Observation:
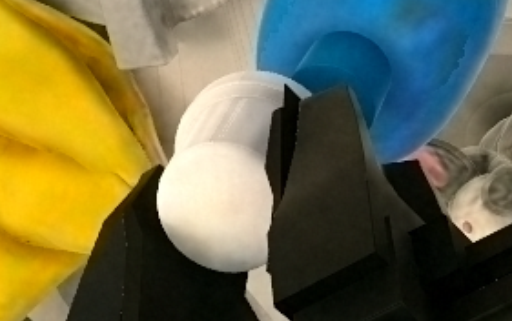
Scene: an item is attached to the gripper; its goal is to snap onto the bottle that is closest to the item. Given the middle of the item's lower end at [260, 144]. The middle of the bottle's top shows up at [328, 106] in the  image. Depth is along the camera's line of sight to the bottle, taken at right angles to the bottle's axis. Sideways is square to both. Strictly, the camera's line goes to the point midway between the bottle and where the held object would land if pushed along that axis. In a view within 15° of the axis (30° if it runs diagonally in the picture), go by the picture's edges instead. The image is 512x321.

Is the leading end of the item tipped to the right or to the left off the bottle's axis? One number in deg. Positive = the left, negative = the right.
2
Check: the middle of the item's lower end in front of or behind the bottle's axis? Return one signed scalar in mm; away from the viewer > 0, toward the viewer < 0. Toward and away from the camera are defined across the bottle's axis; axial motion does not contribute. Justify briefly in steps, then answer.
Leading end at [260, 144], bottle at [328, 106]
Gap along the axis ≈ 9.2 mm
Pushed straight on, it lands at [278, 115]
Its miss has a component of 33.6 px away from the viewer
Scale that way ≈ 4.86 px/mm
Offset = 33.6 / 4.86 = 6.9 mm
Answer: 6.9
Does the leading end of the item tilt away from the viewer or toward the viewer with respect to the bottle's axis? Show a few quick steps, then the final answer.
If it were straight, the item would be seen about 39° from end-on
It's seen about 26° from end-on
Its rear end leans 39 - 26 = 13° toward the viewer, so its leading end points away from the viewer
Answer: Away
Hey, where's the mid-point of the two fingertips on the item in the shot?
[258, 163]
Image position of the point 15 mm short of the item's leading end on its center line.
[238, 184]
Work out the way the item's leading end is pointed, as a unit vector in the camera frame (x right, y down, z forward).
[0.20, -0.25, 0.95]
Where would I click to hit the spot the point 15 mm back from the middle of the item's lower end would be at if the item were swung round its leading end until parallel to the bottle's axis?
[225, 198]
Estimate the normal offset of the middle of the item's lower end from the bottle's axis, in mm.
9.3 mm
